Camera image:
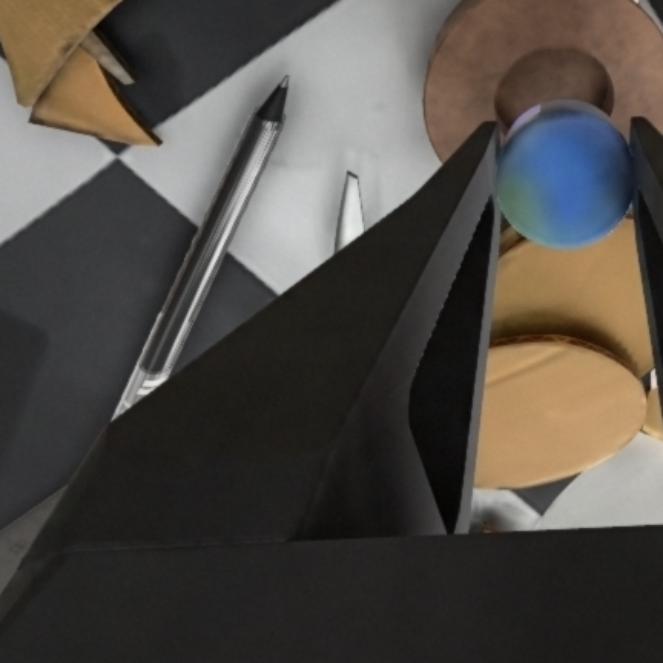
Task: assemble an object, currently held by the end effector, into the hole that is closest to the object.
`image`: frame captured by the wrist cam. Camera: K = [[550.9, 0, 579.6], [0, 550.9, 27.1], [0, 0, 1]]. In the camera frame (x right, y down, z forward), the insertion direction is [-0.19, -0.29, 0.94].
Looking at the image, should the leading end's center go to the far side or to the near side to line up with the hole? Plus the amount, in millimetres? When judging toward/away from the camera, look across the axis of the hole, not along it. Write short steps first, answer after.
Leading end at (564, 162), hole at (555, 102)
Gap along the axis ≈ 14.0 mm
Pushed straight in, it lands at (555, 133)
Its miss has a component of 28.6 px to the far side
Scale that way ≈ 3.68 px/mm
Offset = 28.6 / 3.68 = 7.8 mm
=> Near side, 7.8 mm
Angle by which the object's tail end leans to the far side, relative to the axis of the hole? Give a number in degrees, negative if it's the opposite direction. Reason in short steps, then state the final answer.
Leading end at (564, 162)
10 mm back along its center line: (566, 177)
If it were straight, that would be at (572, 188)
The difference has a component of 11.2 px to the near side
At about 4.19 px/mm, that's 11.2 / 4.19 = 2.7 mm
Its tail end leans asin(2.7 / 10) = 16° that way, so its leading end points to the far side
=> -16
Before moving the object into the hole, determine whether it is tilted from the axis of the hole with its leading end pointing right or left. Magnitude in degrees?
Right, 3 deg
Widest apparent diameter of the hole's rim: 122 px
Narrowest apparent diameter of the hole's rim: 109 px
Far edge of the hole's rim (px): (571, 153)
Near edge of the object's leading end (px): (545, 101)
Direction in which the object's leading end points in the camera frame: [-0.06, -0.05, 1.00]
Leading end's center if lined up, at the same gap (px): (564, 129)
